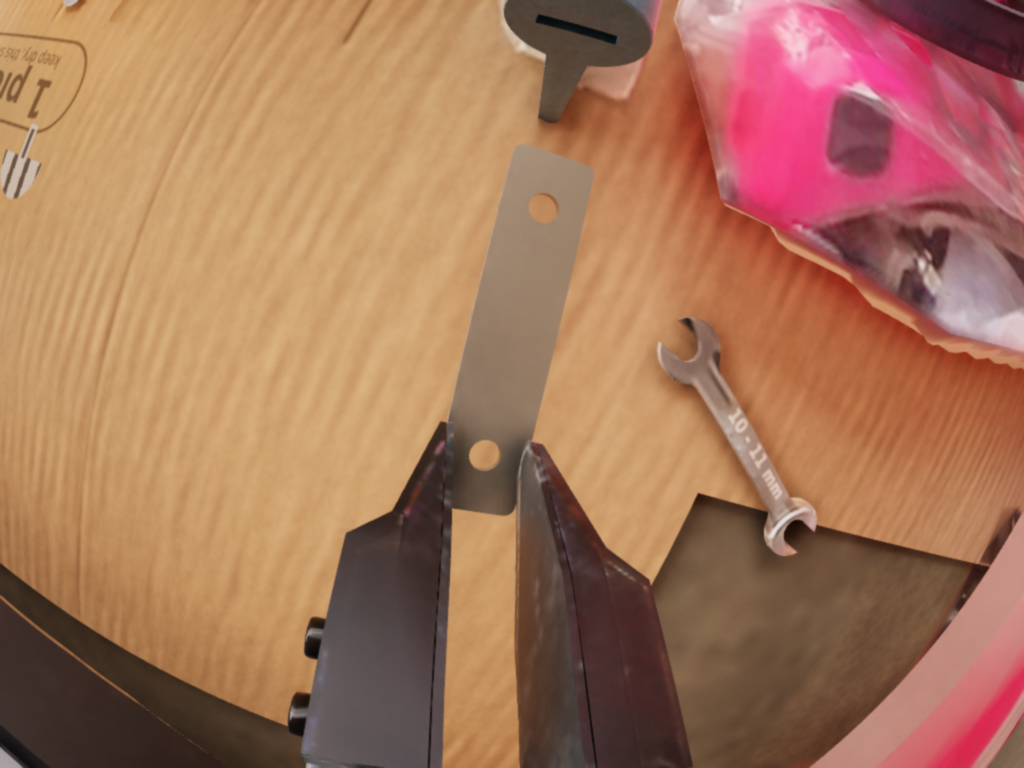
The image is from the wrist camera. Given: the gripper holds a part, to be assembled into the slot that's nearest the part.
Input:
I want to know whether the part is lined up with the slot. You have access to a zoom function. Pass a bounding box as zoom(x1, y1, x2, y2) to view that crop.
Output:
zoom(320, 0, 840, 520)
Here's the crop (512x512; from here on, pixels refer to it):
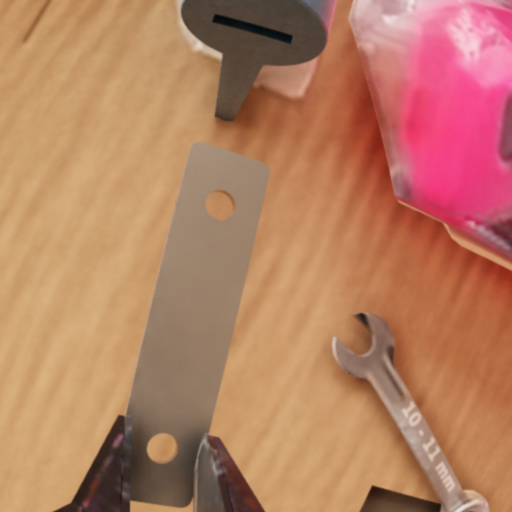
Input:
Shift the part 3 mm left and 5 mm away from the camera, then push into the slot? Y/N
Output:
No. Tilt the part's tail end 3.8 deg away from the camera, pivoting on its leading end. Roll it 10.9 deg counterclockwise, as seen from its tail end. Then make that move, and push it straight in.
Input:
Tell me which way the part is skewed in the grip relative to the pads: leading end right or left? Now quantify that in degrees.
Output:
Left, 0.4 deg
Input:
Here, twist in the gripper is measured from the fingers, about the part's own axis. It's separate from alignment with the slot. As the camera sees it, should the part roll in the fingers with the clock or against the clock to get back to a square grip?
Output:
against the clock
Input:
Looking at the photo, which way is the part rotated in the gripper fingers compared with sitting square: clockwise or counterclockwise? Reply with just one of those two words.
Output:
clockwise
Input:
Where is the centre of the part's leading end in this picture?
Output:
[232, 153]
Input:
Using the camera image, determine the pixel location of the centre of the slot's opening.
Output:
[252, 28]
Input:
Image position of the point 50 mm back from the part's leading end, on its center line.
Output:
[170, 411]
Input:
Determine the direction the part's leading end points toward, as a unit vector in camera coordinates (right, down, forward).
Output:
[0.23, -0.97, -0.07]
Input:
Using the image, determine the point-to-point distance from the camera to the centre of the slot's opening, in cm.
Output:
11.5 cm
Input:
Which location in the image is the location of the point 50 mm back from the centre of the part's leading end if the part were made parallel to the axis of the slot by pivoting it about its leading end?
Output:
[165, 406]
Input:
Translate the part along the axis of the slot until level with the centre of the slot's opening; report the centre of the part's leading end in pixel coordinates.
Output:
[268, 19]
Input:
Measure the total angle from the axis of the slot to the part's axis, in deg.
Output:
4.0 deg
